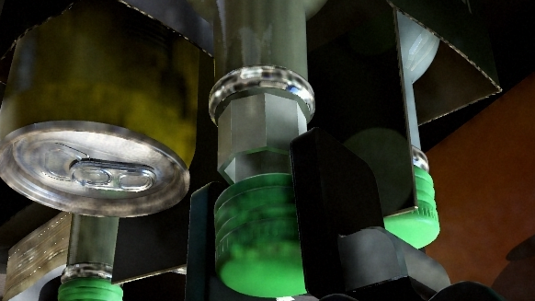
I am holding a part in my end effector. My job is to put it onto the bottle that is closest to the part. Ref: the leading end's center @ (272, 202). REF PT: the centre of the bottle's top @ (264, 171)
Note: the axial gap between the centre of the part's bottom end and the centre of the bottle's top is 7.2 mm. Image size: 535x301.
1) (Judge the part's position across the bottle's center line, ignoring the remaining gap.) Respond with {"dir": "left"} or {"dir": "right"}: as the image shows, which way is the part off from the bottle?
{"dir": "right"}
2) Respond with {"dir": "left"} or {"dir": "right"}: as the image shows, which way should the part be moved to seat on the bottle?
{"dir": "left"}
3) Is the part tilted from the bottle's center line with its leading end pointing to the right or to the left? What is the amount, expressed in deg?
1 degree left
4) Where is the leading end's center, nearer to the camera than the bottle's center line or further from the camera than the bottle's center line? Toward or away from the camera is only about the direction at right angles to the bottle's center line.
further
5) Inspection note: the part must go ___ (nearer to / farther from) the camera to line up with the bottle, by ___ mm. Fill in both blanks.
Nearer to, 1.5 mm
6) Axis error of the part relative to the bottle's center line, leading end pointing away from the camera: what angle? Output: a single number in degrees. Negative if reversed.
6
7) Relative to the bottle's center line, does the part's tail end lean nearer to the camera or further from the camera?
nearer
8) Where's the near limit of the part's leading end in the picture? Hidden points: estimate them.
(271, 168)
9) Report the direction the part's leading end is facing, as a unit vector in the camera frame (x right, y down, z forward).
[-0.02, -0.79, 0.61]
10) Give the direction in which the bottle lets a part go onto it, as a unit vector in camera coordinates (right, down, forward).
[-0.01, -0.85, 0.52]
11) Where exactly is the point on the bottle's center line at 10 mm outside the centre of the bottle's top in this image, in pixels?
(265, 211)
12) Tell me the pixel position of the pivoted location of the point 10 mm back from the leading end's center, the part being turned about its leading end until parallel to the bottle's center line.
(274, 245)
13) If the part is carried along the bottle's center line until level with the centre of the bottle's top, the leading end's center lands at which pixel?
(271, 174)
